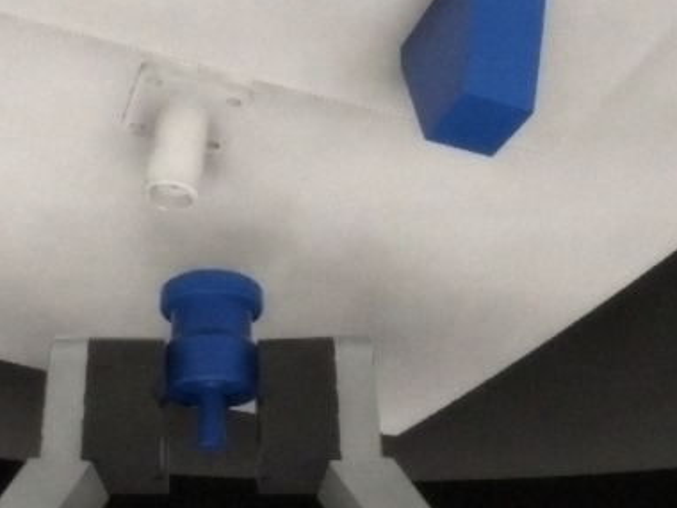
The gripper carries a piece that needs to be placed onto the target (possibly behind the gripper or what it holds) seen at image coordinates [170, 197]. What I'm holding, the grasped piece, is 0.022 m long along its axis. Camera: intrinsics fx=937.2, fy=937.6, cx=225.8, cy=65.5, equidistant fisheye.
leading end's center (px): (211, 290)
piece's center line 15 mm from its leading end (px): (211, 393)
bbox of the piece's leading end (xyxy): [160, 268, 262, 310]
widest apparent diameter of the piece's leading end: 103 px
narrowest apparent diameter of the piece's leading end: 43 px
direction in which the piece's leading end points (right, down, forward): [0.00, -0.78, 0.62]
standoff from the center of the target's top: 14.1 mm
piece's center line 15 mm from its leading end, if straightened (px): (198, 392)
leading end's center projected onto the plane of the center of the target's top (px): (222, 203)
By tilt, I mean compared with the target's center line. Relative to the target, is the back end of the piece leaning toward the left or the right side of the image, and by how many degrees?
Toward the right side, 6.3 degrees
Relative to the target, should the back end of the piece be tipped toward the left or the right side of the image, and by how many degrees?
Toward the left side, 6.3 degrees
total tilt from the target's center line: 6.3°
